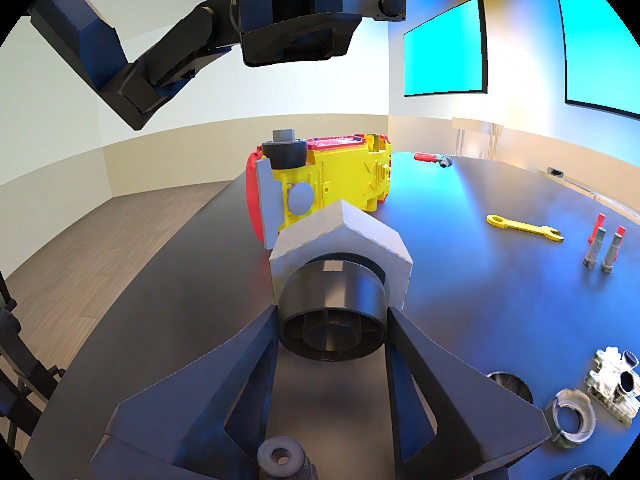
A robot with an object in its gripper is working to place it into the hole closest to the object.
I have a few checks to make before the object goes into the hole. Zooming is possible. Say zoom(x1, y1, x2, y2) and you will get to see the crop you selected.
zoom(180, 180, 410, 410)
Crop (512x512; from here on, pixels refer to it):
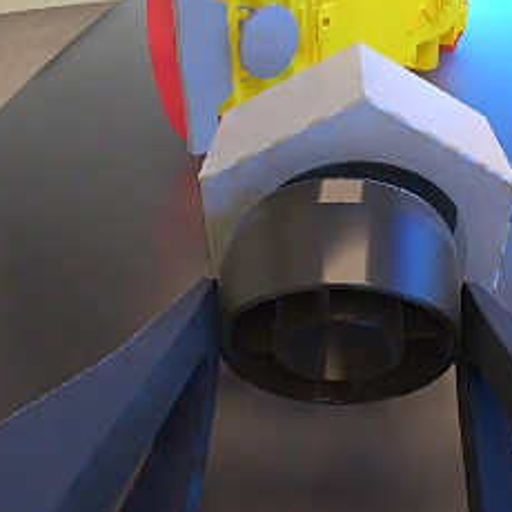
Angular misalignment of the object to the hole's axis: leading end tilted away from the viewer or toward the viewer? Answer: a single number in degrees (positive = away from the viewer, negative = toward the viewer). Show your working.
If it were straight, the object would be seen about 40° from end-on
It's seen about 51° from end-on
Its tail end leans 51 - 40 = 11° away from the viewer, so its leading end points toward the viewer
Final answer: -11
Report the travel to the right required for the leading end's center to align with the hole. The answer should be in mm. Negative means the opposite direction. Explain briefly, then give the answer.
Leading end at (340, 258), hole at (356, 258)
Gap along the axis ≈ 5.1 mm
Pushed straight in, it lands at (340, 243)
Its miss has a component of 16.4 px to the left
Scale that way ≈ 4.66 px/mm
Offset = 16.4 / 4.66 = 3.5 mm
Final answer: 3.5
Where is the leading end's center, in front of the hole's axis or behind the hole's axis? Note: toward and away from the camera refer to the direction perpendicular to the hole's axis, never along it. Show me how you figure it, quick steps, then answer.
Leading end at (340, 258), hole at (356, 258)
Gap along the axis ≈ 5.1 mm
Pushed straight in, it lands at (340, 243)
Its miss has a component of 15.6 px toward the viewer
Scale that way ≈ 3.6 px/mm
Offset = 15.6 / 3.6 = 4.3 mm
Final answer: In front
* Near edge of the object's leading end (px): (336, 174)
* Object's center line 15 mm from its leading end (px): (339, 319)
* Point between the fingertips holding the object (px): (339, 305)
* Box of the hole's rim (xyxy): [244, 161, 468, 334]
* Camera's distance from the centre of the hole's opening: 12.5 cm
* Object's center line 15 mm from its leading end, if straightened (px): (340, 309)
